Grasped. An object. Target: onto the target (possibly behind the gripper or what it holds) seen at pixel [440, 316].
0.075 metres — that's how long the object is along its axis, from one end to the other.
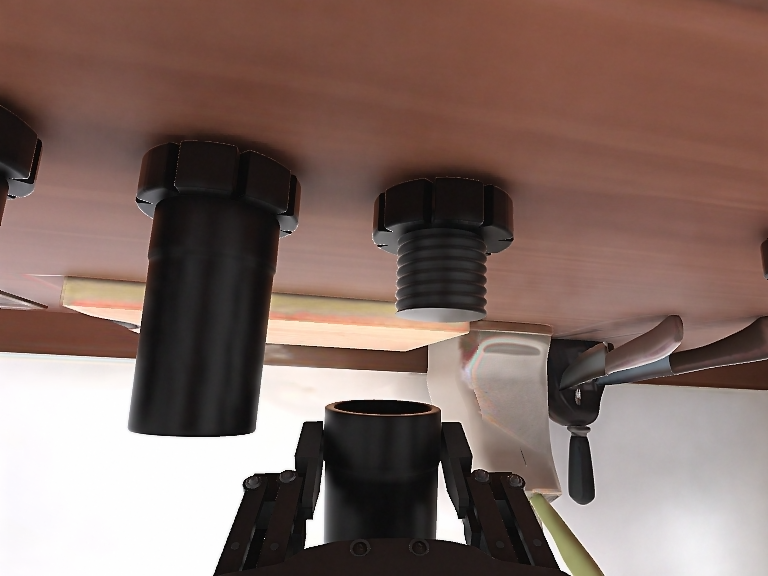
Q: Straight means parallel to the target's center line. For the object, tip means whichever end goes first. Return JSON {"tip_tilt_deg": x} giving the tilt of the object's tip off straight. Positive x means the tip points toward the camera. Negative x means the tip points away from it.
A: {"tip_tilt_deg": 6}
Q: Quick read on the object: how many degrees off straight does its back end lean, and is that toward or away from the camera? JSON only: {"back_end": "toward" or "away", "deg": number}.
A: {"back_end": "away", "deg": 6}
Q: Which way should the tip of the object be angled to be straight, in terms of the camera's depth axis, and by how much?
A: Away from the camera, 6°
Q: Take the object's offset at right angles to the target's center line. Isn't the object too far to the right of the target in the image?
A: No
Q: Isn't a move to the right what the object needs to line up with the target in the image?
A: Yes
